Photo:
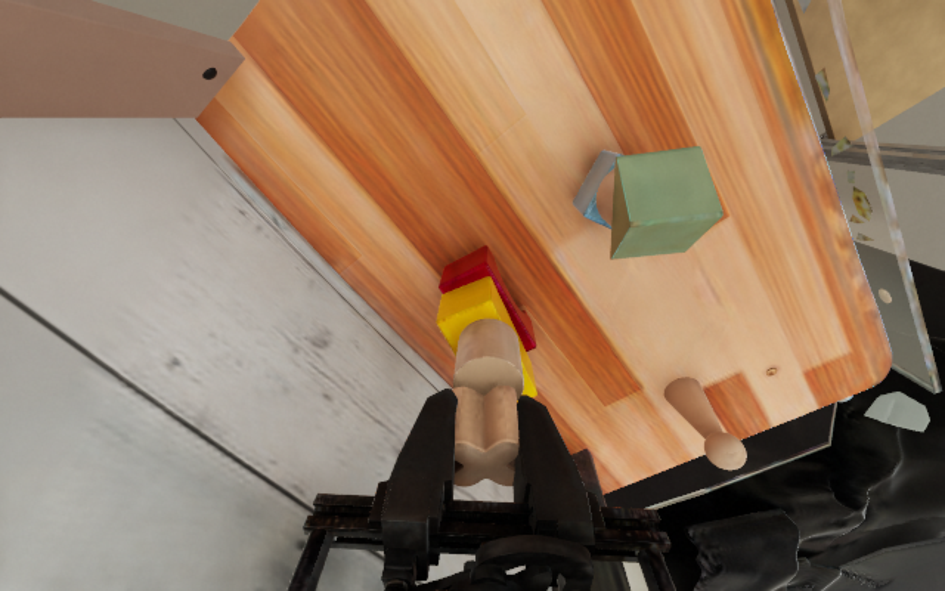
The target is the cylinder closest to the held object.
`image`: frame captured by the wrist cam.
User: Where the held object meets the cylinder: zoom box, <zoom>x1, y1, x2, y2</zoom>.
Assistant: <zoom>370, 330, 550, 510</zoom>
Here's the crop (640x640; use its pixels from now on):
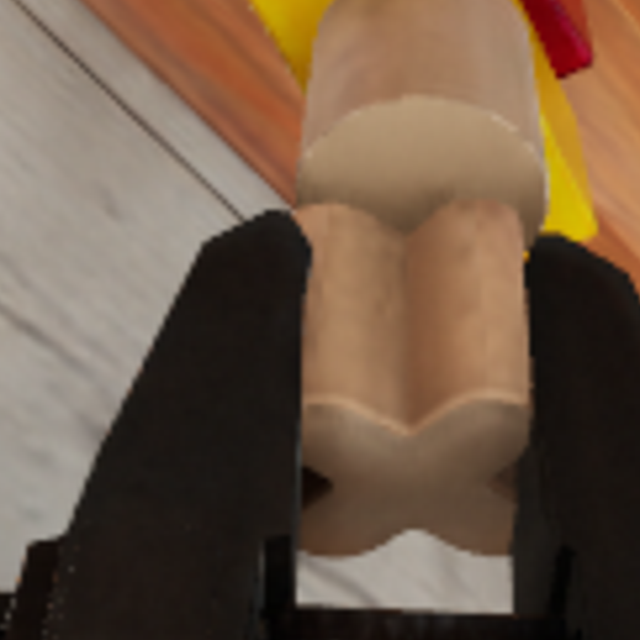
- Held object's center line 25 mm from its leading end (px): [409, 485]
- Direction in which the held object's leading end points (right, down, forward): [0.02, -0.52, 0.85]
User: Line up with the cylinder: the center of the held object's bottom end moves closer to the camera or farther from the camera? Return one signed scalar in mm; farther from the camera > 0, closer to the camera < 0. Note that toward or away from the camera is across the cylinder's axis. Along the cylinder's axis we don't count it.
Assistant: -10.6
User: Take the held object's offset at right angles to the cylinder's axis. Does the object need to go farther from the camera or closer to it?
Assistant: Closer to the camera, by 10.6 mm.
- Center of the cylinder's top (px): [422, 201]
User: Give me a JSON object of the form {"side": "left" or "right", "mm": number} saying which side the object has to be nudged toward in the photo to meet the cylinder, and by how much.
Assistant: {"side": "right", "mm": 1.6}
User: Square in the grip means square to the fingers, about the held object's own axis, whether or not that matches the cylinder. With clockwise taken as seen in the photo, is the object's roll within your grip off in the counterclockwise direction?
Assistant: Yes
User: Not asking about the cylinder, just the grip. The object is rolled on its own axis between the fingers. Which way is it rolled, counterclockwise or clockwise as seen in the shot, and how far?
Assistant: Counterclockwise, 7°
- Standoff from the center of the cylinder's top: 1.5 mm
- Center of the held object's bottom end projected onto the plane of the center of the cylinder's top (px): [408, 273]
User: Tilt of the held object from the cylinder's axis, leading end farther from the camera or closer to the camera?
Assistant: Closer
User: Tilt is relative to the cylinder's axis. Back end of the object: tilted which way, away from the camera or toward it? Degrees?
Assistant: Away from the camera, 5°
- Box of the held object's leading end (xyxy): [283, 195, 523, 361]
